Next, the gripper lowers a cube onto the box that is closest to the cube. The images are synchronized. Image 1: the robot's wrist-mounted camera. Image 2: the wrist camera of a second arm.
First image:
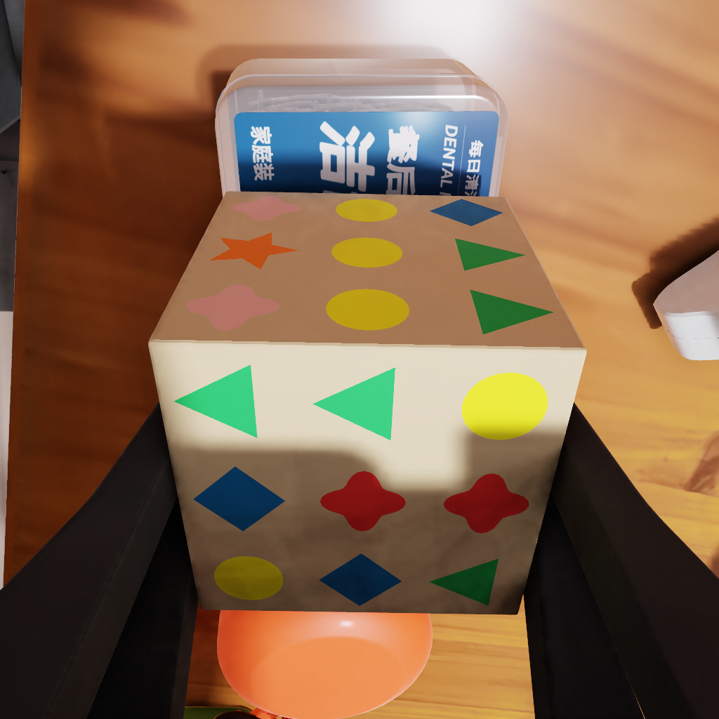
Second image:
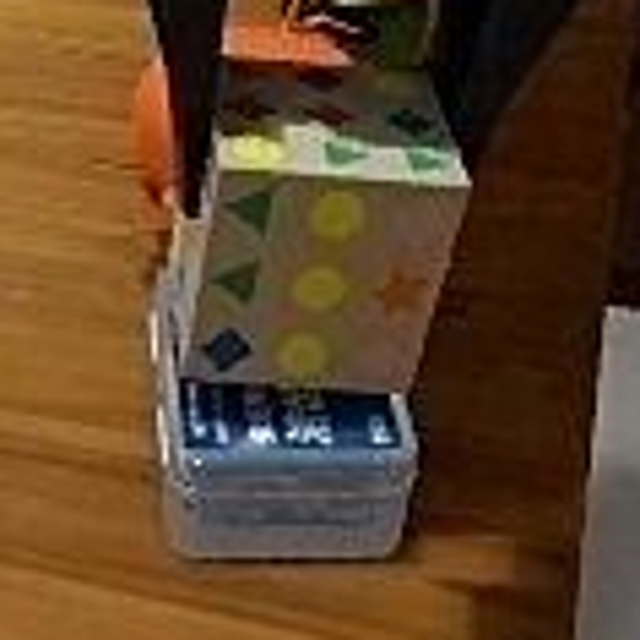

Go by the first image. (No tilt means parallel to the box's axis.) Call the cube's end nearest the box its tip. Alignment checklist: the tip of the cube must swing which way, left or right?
left

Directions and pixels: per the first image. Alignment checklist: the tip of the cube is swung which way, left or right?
right

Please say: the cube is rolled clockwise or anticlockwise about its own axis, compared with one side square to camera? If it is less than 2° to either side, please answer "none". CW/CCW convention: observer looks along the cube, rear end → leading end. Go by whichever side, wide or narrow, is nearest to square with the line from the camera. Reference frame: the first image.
none

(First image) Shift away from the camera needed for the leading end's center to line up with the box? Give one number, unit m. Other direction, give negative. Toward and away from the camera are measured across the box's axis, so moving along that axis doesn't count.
-0.0004

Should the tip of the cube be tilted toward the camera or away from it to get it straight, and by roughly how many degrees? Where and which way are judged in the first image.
Toward the camera, 1.7°

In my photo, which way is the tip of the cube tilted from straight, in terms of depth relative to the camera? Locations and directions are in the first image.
Away from the camera
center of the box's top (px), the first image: (361, 294)
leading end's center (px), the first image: (363, 314)
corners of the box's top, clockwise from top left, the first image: (209, 88), (515, 87), (465, 434), (249, 444)
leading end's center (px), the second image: (283, 323)
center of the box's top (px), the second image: (278, 353)
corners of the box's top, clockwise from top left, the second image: (154, 262), (366, 260), (424, 460), (174, 462)
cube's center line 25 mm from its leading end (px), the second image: (303, 234)
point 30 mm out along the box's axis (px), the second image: (290, 246)
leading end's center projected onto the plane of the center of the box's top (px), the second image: (279, 351)
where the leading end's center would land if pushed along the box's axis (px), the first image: (359, 296)
